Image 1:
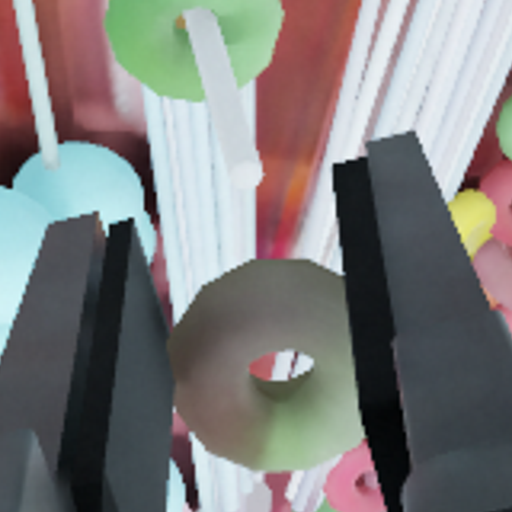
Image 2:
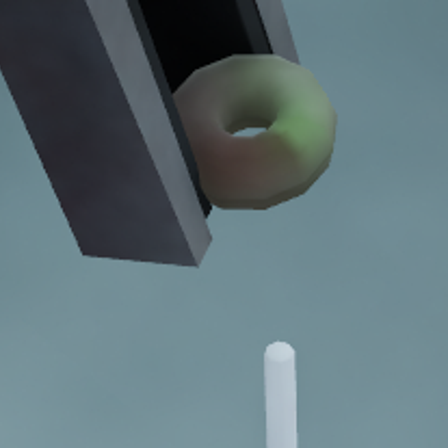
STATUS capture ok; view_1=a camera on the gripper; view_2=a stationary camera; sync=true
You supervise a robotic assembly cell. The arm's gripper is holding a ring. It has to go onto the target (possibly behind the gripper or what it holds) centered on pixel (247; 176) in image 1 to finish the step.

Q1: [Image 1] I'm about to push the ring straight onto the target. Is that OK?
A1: Not yet. Swing the ring's back end 6° right and 3° away from the camera, pivoting on its leading end. Move the ring 2 mm right and 2 mm away from the camera. Then guide it straight on.
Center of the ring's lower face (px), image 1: (277, 339)
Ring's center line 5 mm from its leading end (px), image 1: (281, 374)
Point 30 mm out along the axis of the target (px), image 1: (307, 362)
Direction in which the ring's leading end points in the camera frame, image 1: [-0.10, -0.55, 0.83]
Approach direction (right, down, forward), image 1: [-0.21, -0.56, 0.80]
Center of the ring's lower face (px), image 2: (253, 157)
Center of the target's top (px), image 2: (279, 349)
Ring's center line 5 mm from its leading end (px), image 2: (248, 124)
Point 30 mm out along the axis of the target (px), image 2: (276, 140)
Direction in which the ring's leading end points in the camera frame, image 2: [0.10, 0.63, 0.77]
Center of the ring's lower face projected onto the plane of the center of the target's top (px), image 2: (257, 356)
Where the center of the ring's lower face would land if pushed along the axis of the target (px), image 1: (224, 165)
